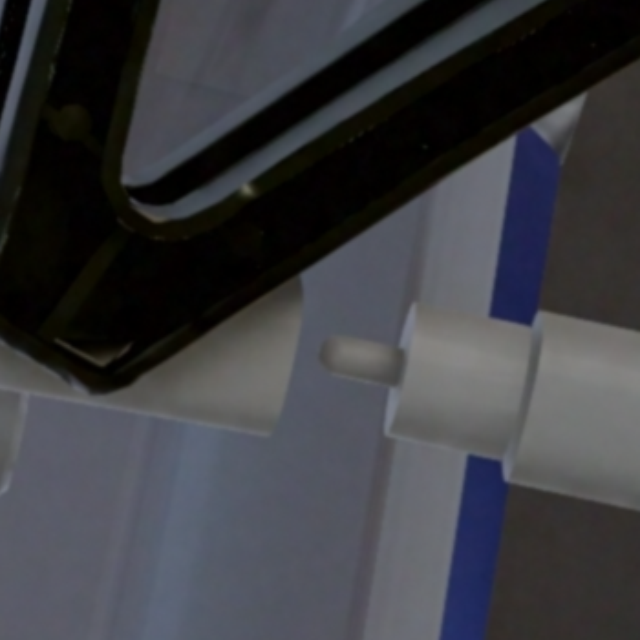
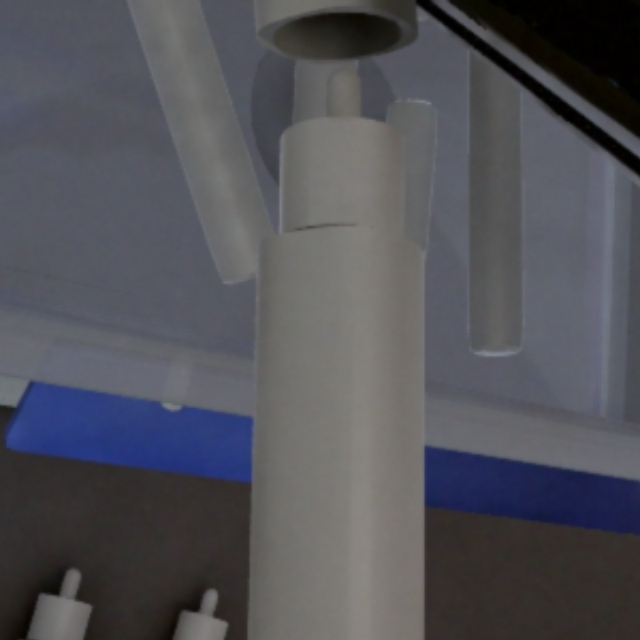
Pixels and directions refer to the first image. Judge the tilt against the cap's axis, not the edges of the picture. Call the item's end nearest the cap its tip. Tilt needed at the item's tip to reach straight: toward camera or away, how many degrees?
Toward, 6.5°
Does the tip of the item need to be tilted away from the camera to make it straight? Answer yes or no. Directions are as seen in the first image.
no
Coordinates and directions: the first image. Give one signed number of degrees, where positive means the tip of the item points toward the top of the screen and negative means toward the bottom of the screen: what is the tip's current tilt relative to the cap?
2.1
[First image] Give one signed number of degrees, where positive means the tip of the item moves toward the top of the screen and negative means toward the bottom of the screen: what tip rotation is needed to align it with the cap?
-2.1
